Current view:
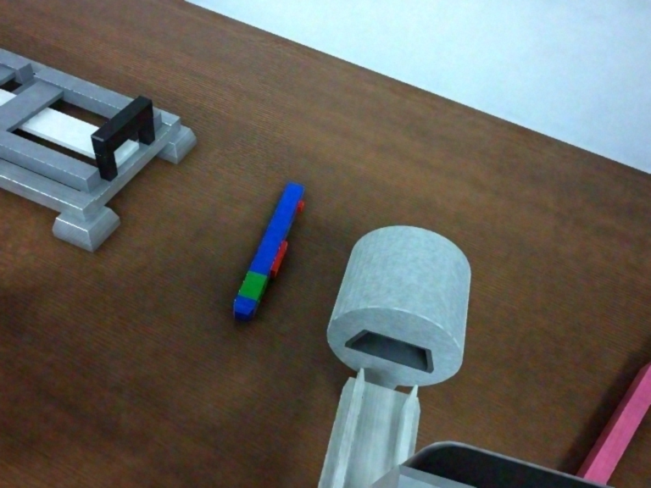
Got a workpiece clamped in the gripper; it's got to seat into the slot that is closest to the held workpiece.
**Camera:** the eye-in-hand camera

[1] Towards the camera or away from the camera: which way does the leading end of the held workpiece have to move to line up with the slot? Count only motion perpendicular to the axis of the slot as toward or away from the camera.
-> Away
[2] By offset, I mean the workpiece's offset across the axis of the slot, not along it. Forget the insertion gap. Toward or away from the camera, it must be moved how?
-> Away from the camera
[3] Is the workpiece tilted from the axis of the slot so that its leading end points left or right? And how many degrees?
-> Left, 1°
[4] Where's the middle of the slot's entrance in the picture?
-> [392, 350]
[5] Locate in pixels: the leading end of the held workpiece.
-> [385, 383]
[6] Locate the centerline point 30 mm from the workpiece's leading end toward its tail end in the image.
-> [370, 461]
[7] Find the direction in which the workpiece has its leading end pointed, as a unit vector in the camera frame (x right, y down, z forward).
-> [0.25, -0.71, 0.66]
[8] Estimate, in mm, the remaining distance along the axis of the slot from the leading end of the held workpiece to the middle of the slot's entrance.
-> 17 mm
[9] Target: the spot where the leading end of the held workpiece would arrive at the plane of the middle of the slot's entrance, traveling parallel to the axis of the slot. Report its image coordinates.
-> [393, 345]
